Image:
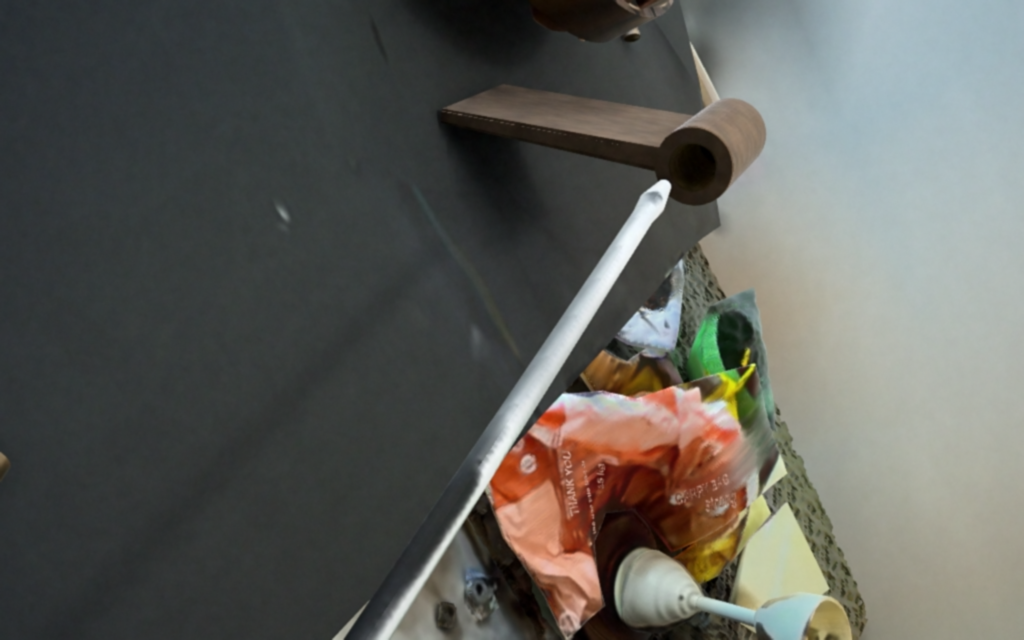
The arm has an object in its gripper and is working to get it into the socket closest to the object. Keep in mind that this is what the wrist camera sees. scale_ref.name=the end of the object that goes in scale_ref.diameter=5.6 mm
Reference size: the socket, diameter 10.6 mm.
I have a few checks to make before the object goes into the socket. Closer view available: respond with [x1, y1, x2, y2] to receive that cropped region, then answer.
[610, 90, 750, 230]
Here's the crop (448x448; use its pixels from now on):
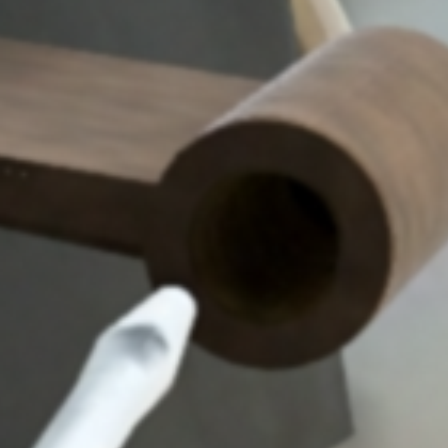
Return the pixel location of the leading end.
[172, 308]
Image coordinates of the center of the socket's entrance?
[265, 246]
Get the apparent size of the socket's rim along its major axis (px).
150 px
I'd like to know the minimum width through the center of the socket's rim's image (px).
144 px
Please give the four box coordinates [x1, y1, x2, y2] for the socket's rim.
[192, 171, 339, 319]
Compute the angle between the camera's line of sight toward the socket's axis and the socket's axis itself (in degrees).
18.0 degrees
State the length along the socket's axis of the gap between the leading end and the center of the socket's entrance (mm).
16.3 mm
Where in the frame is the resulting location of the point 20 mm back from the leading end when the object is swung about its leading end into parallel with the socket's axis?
[91, 378]
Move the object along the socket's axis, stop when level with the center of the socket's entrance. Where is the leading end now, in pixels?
[230, 258]
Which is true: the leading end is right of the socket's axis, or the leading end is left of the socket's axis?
Left
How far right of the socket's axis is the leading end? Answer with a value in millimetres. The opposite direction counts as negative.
-2.5
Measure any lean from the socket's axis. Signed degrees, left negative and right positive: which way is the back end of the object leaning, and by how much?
+2.8°
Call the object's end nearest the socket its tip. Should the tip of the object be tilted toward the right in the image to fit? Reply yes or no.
yes
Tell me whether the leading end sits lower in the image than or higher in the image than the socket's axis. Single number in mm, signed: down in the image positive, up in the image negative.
1.1
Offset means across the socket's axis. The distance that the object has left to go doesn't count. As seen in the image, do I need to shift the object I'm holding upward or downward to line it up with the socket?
upward
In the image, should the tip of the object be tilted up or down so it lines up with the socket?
down
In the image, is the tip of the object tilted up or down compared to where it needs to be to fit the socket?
up
